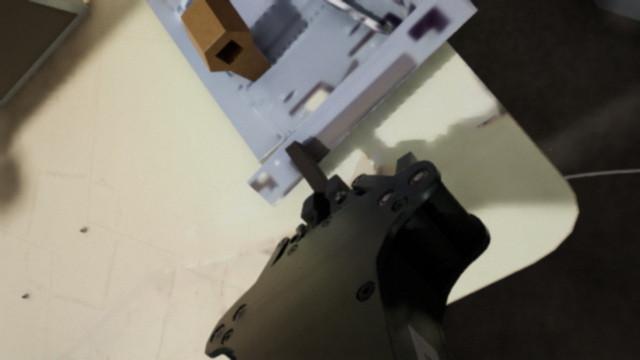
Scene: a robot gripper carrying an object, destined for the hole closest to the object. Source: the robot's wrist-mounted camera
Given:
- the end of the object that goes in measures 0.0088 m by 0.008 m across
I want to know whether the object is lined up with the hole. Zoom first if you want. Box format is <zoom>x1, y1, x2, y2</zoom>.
<zoom>180, 0, 420, 240</zoom>
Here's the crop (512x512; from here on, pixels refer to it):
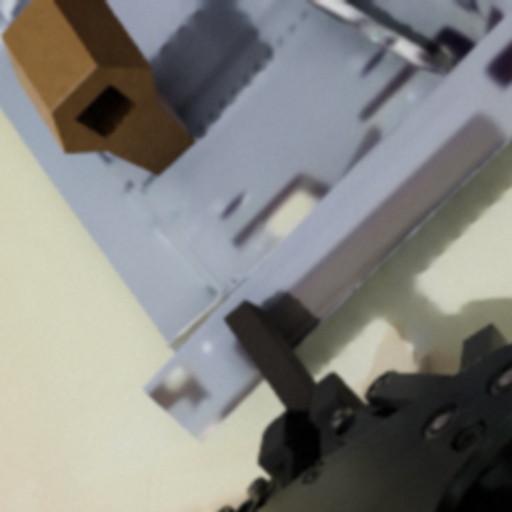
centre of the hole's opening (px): (108, 112)
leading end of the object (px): (242, 312)
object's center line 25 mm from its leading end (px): (295, 389)
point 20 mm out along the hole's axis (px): (145, 169)
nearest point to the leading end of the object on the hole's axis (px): (239, 308)
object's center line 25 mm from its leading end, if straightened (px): (296, 393)
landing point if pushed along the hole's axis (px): (113, 120)

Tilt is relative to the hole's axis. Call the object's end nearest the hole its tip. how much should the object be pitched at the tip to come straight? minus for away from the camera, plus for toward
+8°

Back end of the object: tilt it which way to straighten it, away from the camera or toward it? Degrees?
Away from the camera, 8°

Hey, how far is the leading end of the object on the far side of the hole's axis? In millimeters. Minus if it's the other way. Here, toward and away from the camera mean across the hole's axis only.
3.6

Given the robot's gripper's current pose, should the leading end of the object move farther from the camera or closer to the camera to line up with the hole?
closer

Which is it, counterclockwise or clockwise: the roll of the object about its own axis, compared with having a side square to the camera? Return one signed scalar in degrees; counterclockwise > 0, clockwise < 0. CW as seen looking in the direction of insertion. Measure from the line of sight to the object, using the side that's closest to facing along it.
16

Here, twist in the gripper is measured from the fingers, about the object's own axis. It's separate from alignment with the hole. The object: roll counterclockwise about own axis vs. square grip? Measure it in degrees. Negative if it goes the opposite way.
-1

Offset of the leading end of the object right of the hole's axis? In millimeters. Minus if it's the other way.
0.1

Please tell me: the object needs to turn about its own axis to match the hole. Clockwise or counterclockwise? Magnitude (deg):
0 degrees
